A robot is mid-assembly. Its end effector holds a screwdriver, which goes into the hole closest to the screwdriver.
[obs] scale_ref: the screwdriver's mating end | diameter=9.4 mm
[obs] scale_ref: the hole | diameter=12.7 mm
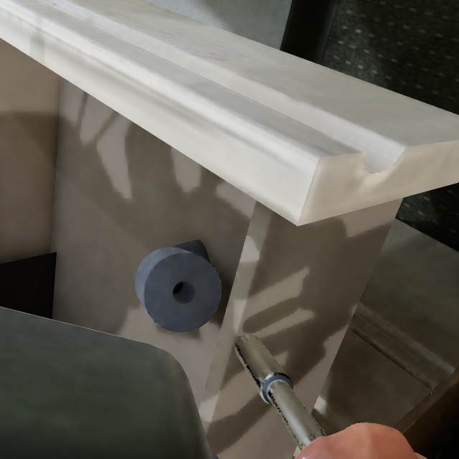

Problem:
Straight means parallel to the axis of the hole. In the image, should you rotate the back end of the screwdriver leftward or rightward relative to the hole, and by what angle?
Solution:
Rightward, 6°
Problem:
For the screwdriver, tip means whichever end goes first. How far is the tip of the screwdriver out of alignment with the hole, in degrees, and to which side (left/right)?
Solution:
6 degrees, right
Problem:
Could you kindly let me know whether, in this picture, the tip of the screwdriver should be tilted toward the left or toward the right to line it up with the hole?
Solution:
The tip should be tilted toward the left.
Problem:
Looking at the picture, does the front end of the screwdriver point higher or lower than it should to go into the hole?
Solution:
higher
